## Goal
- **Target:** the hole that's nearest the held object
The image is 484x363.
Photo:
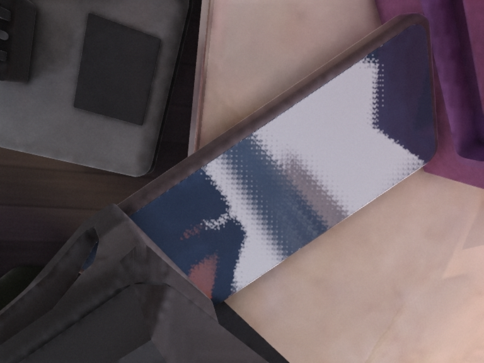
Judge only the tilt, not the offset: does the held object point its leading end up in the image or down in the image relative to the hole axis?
Up
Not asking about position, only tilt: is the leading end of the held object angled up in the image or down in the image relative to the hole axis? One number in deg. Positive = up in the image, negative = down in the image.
3
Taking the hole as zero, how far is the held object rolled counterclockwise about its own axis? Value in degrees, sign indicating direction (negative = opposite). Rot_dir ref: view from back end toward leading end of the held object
-14
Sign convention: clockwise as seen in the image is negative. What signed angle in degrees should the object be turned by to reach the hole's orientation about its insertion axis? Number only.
14
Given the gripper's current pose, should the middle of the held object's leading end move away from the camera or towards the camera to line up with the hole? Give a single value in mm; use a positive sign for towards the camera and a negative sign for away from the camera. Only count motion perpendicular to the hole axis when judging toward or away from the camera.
10.6
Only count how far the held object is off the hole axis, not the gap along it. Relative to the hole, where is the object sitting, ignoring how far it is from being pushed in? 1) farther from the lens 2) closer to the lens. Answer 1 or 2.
1
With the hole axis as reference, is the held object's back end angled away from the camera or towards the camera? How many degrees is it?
3° away
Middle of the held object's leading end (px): (428, 90)
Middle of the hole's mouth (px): (456, 78)
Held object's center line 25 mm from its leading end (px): (383, 120)
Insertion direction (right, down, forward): [0.85, -0.52, 0.04]
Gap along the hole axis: 4.8 mm
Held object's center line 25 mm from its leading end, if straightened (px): (383, 117)
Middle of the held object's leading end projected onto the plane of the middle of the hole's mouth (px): (436, 85)
